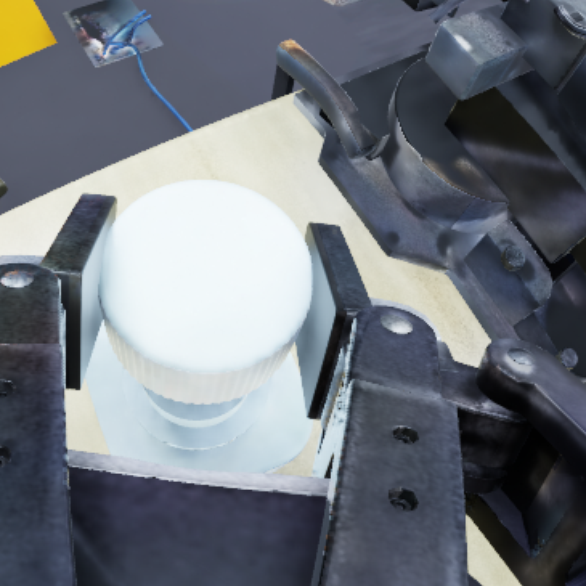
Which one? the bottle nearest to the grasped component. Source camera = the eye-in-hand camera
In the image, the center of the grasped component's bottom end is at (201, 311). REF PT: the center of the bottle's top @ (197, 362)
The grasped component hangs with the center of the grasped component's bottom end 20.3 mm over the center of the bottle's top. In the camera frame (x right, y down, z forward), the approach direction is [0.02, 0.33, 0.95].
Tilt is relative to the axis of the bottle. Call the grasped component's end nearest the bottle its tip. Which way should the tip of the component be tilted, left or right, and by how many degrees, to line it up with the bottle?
Right, 1.6 degrees
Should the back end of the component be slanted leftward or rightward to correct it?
It should be slanted leftward.
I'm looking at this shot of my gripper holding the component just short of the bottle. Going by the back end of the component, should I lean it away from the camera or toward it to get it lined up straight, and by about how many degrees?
Toward the camera, 3.7°
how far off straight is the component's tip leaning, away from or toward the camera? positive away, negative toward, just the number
-3.7°
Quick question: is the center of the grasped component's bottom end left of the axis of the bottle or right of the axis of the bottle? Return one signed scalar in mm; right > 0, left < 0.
1
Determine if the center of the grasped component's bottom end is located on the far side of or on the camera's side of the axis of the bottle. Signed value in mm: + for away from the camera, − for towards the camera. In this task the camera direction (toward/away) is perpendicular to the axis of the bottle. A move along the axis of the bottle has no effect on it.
6
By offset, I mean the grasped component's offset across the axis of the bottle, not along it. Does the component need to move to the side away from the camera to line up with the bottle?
No
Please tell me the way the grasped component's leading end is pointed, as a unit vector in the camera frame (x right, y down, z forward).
[-0.02, 0.38, 0.92]
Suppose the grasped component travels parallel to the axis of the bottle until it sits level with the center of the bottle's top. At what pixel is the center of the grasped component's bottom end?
(200, 339)
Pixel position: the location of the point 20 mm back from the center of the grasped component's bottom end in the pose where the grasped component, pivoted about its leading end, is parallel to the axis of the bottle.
(202, 274)
